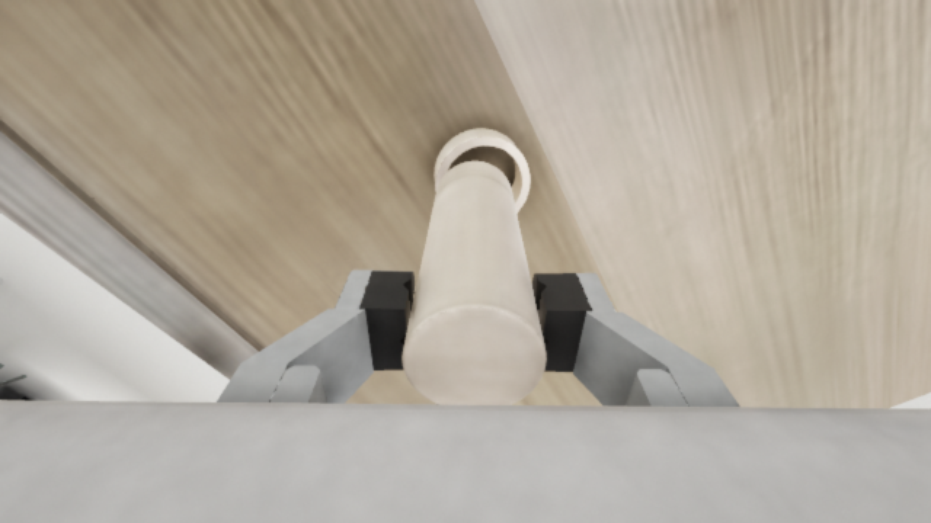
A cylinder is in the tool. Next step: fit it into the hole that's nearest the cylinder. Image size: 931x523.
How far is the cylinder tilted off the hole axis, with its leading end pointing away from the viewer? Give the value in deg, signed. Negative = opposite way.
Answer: 2
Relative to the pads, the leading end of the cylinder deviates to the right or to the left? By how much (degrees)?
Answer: 1 degree right
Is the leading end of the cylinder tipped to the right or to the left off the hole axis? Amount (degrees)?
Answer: 6 degrees right
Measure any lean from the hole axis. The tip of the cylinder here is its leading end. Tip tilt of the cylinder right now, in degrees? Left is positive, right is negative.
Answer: -6°
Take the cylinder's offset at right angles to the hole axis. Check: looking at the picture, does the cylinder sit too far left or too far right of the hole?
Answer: Too far left
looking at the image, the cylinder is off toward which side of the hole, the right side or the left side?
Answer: the left side
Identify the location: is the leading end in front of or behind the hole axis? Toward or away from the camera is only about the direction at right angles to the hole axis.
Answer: in front
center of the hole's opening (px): (483, 185)
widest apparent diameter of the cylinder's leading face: 76 px
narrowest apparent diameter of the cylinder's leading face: 71 px
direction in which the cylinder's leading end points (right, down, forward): [0.01, -0.51, 0.86]
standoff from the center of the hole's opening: 1.51 cm
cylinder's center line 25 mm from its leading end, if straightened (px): (482, 225)
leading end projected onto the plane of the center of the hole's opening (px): (470, 184)
